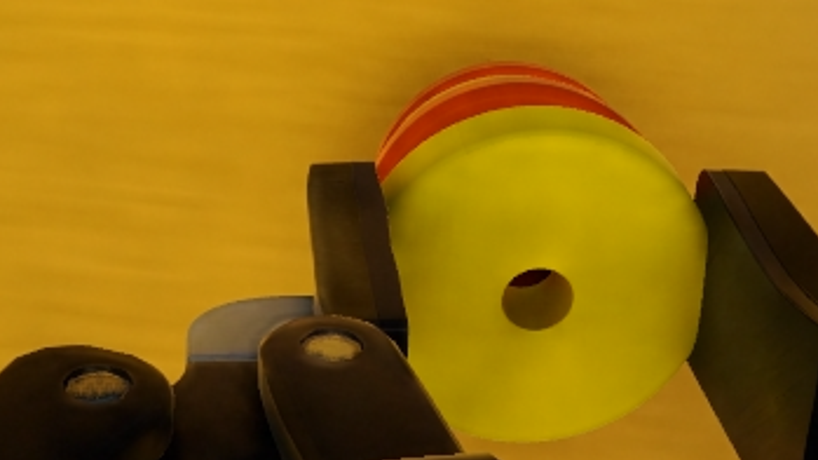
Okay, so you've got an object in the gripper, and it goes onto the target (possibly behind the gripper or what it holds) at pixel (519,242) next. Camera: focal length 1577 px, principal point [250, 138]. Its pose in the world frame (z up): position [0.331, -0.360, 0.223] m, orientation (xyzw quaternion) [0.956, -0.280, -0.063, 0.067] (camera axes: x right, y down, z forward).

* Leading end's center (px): [523, 257]
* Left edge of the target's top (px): [359, 239]
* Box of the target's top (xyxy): [363, 85, 678, 394]
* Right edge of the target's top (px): [681, 245]
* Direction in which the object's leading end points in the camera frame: [-0.01, -0.42, 0.91]

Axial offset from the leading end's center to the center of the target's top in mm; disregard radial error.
Hard to tell from nearly end-on: about 0 to 19 mm. A side view would settle it.
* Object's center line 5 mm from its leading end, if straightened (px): [527, 268]
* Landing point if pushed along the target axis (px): [513, 231]

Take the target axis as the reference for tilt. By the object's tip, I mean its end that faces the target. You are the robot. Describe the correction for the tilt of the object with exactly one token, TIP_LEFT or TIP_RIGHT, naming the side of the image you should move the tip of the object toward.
TIP_RIGHT

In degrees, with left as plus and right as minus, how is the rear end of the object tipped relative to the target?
-5°

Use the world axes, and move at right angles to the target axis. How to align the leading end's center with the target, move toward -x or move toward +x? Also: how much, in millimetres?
-x, 0.2 mm

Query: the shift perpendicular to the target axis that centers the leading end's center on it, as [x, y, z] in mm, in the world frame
[-0.2, -1.5, 0.0]

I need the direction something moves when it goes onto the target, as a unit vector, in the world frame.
[0.00, 0.00, -1.00]

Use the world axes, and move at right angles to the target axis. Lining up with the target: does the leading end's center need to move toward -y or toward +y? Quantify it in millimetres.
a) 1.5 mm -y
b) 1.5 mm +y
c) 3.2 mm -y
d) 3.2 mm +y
a

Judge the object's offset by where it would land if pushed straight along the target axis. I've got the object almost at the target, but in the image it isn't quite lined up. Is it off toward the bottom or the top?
top

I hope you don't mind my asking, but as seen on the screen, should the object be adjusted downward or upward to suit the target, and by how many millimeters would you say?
Downward, 1.4 mm

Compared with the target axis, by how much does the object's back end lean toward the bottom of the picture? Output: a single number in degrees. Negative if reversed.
+15

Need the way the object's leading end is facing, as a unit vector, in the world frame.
[0.07, 0.27, -0.96]

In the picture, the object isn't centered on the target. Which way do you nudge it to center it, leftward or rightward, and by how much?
Rightward, 0.7 mm
